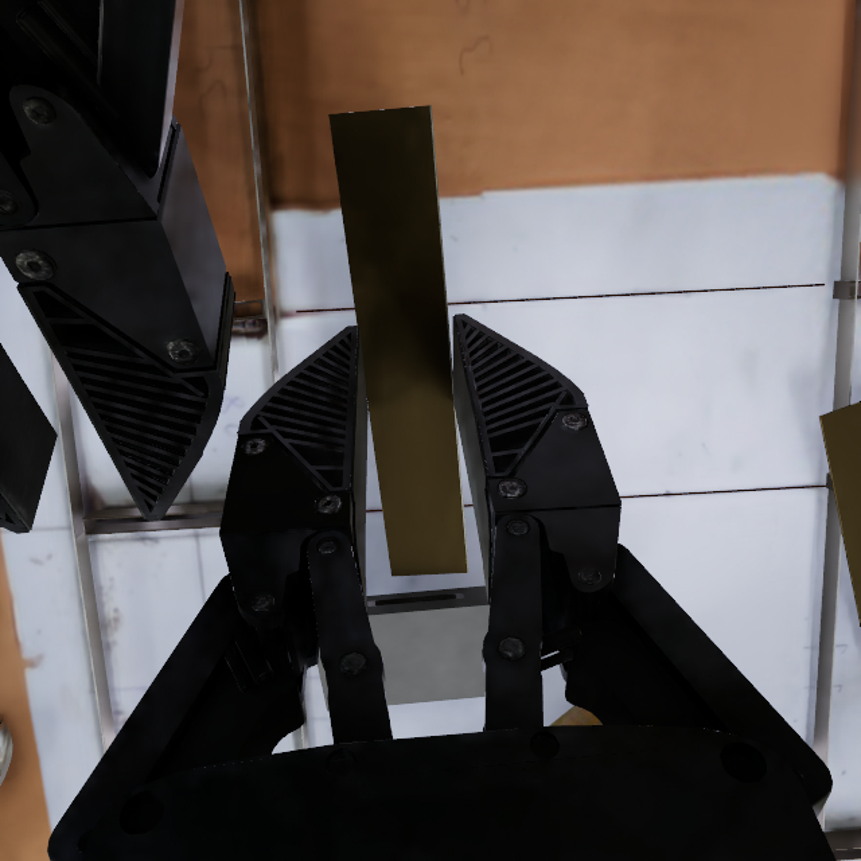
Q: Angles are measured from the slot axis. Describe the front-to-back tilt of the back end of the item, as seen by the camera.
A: Leaning away from the camera
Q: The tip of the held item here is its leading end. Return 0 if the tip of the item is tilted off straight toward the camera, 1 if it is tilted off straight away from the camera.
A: 0
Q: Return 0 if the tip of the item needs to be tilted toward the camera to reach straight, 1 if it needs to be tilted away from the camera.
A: 1
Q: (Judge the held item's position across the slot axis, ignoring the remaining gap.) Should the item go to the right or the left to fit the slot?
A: It should go to the left.
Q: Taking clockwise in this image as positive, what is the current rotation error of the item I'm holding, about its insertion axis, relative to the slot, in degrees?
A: +5°
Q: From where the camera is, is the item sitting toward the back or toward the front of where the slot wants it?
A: back
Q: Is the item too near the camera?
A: No
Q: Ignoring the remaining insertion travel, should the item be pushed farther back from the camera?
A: No.
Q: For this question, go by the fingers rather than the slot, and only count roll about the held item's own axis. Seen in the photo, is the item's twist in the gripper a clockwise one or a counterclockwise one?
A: It's a clockwise twist.
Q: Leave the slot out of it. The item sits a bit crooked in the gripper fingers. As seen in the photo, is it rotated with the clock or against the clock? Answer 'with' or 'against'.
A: with
